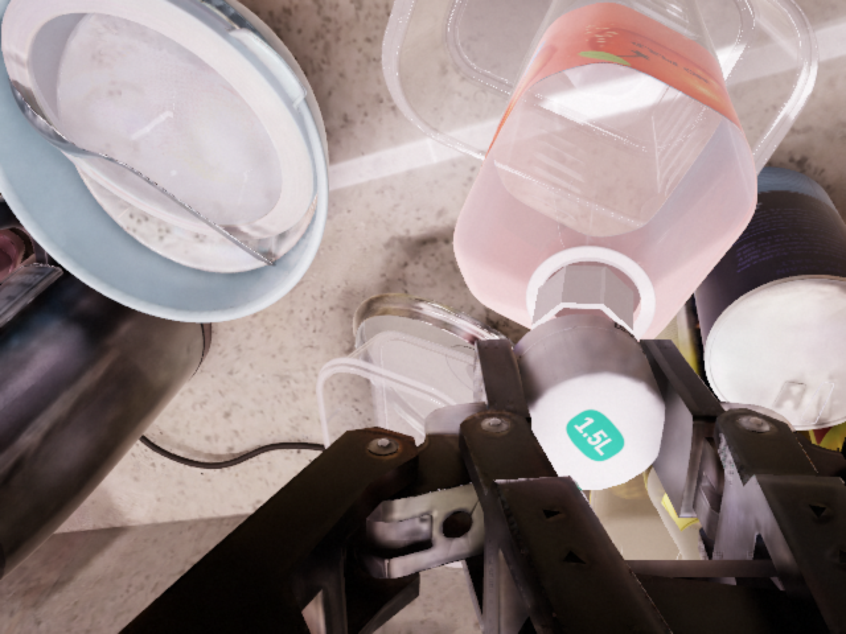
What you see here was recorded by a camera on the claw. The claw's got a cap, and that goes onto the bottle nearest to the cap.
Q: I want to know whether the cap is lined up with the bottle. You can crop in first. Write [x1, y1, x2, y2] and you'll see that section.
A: [400, 220, 690, 510]
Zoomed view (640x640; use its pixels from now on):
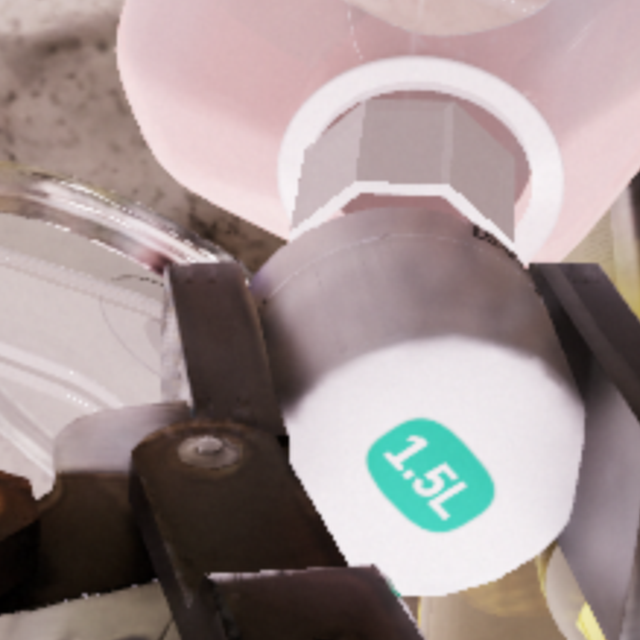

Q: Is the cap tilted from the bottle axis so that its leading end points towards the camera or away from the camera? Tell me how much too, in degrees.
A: away, 5 deg

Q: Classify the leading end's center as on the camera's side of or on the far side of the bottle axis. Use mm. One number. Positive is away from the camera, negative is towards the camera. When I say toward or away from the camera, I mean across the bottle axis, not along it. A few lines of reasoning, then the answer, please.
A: Leading end at (385, 341), bottle at (399, 275)
Gap along the axis ≈ 15.5 mm
Pushed straight on, it lands at (394, 255)
Its miss has a component of 19.8 px towards the camera
Scale that way ≈ 7.56 px/mm
Offset = 19.8 / 7.56 = 2.6 mm
Answer: -2.6

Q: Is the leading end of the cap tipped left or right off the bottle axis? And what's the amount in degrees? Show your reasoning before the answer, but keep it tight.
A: Leading end at (385, 341)
20 mm back along its center line: (425, 460)
If it were straight, that would be at (372, 472)
The difference has a component of 51.2 px right
At about 11.28 px/mm, that's 51.2 / 11.28 = 4.5 mm
Its rear end leans asin(4.5 / 20) = 13° that way, so its leading end points left
Answer: left, 13 deg
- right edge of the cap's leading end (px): (542, 338)
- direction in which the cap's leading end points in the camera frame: [0.00, -0.47, 0.88]
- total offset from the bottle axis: 2.7 mm
